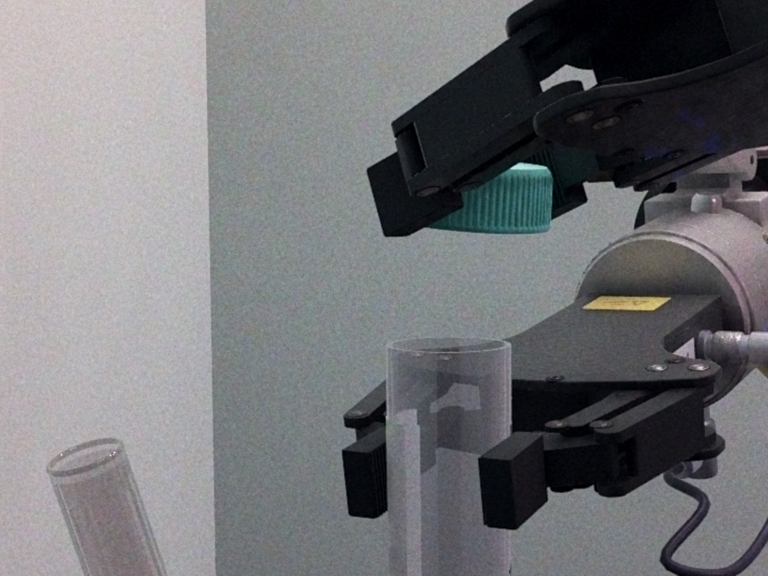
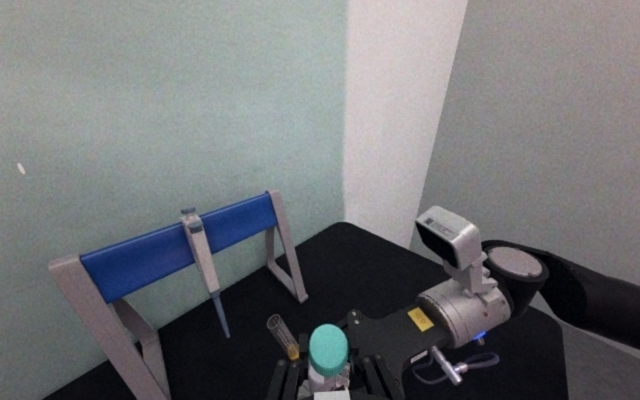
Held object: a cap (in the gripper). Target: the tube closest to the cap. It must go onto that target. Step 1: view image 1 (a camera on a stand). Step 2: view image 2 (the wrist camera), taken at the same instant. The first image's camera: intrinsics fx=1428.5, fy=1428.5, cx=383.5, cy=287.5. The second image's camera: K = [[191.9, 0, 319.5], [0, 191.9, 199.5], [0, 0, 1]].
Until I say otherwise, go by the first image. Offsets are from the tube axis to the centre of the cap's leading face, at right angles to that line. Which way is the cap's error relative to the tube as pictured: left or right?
Right
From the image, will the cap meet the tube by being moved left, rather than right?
Yes
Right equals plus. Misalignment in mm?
5.8 mm
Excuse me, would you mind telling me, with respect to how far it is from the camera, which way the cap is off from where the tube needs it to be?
Too far from the camera
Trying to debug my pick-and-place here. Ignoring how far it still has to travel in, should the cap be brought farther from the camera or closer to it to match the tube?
Closer
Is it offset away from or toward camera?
Away
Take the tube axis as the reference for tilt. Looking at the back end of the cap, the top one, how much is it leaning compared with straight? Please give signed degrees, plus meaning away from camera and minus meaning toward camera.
-4°
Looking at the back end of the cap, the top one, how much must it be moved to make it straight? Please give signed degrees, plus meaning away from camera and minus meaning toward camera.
+4°
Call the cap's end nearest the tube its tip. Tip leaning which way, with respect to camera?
Away from the camera.
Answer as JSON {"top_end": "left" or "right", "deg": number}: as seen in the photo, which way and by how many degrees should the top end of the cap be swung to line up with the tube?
{"top_end": "left", "deg": 4}
